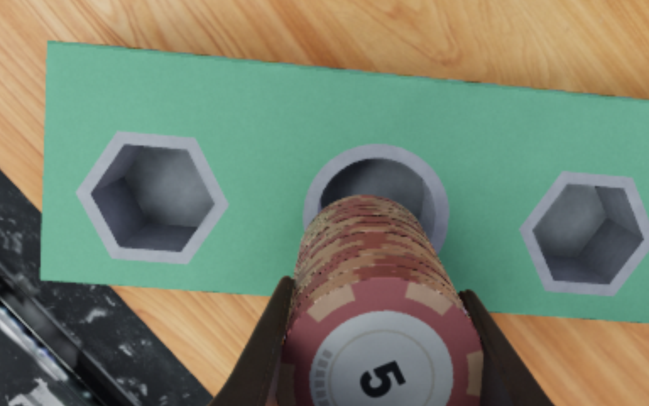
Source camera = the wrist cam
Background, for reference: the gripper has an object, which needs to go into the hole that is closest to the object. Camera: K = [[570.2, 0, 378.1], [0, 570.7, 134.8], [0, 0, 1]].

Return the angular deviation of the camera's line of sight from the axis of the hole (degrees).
16°
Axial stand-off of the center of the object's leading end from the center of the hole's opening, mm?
22.2 mm
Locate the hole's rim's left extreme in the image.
[316, 226]
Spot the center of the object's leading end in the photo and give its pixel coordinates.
[364, 258]
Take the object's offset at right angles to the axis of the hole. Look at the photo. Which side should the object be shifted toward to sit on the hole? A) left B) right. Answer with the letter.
B
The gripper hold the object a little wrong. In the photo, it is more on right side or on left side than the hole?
Left side
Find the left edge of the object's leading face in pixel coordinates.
[298, 269]
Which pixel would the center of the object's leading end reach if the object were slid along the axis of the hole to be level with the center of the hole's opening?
[362, 236]
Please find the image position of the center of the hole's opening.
[376, 217]
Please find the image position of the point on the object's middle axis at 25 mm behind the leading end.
[369, 291]
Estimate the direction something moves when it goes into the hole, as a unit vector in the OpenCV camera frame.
[-0.06, -0.13, 0.99]
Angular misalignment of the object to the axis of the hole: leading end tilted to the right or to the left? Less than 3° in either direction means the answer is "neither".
neither
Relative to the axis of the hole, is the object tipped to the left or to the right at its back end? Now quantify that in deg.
Right, 1°
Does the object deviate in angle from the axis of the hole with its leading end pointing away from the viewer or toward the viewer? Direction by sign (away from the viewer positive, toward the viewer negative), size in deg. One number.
0
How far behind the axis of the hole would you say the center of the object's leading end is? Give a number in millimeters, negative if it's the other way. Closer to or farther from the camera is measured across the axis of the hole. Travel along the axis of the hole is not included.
5.8
